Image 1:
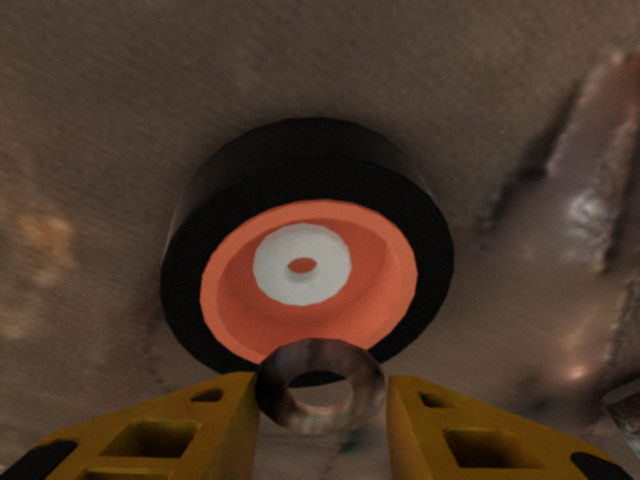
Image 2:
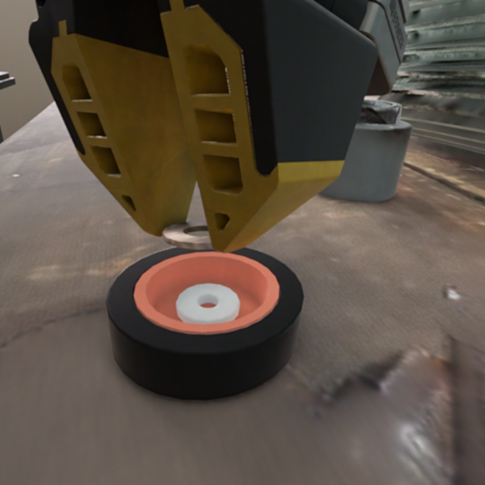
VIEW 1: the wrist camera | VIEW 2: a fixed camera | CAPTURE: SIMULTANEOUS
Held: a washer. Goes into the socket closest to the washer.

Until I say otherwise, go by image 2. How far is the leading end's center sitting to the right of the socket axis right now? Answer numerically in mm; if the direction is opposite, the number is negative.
-2.2
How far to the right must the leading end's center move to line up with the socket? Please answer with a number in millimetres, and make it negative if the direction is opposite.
2.2
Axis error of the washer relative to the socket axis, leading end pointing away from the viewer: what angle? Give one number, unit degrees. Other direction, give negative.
-10
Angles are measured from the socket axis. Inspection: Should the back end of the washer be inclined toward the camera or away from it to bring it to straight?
The back end should be inclined 10° toward the camera.
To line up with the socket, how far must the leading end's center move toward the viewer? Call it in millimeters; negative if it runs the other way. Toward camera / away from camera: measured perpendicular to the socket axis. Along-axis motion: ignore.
-2.7
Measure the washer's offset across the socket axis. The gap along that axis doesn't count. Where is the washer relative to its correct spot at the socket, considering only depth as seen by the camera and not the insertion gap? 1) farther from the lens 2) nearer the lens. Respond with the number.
2
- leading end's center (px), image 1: (320, 385)
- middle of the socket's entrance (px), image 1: (309, 297)
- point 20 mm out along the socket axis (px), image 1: (318, 368)
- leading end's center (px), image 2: (202, 236)
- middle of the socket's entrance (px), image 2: (208, 285)
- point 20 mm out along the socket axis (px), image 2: (209, 236)
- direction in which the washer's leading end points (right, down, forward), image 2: [-0.02, 0.95, 0.31]
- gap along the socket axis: 21.4 mm
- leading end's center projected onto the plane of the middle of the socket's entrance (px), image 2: (202, 289)
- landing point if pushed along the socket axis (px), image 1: (310, 308)
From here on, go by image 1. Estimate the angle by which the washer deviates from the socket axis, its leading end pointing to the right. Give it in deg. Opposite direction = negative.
7
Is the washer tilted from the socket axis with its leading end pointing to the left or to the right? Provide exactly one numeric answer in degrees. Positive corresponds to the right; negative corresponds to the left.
7
